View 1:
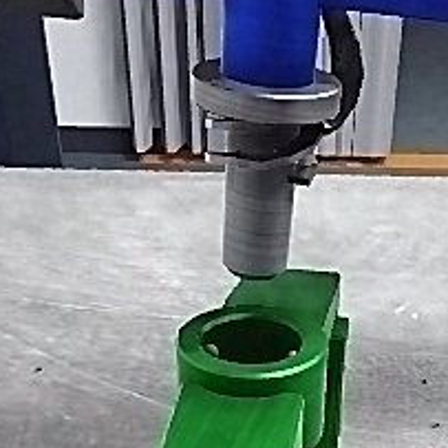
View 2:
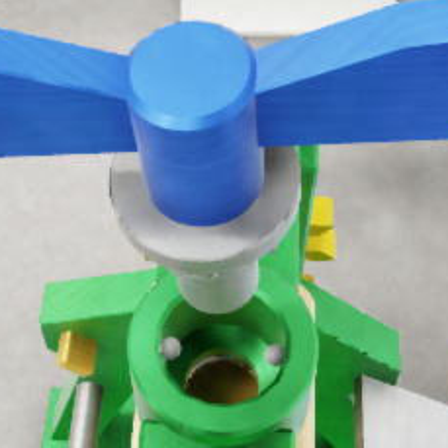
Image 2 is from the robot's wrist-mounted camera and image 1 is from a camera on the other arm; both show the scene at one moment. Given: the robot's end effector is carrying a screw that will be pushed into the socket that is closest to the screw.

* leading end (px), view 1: [254, 270]
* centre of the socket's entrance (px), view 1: [252, 337]
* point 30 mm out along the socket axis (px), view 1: [251, 170]
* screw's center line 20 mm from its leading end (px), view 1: [262, 148]
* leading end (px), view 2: [218, 280]
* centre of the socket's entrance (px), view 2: [222, 341]
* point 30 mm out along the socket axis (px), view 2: [225, 248]
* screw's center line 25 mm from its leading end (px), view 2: [207, 195]
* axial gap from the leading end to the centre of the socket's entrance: 14.3 mm
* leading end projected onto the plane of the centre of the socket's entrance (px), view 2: [217, 322]
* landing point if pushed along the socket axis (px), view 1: [254, 345]

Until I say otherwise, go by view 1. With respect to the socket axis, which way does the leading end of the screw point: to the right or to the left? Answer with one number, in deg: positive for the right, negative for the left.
-4

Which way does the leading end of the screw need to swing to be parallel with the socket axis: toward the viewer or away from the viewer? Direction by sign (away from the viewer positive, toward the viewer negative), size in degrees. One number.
1

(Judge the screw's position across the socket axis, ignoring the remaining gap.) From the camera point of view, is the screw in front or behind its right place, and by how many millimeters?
In front, 3.3 mm

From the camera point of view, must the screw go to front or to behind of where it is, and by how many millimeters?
To behind, 3.3 mm

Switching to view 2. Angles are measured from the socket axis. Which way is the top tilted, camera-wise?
Toward the camera.

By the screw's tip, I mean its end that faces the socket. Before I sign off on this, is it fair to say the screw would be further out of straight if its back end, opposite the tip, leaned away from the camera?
No
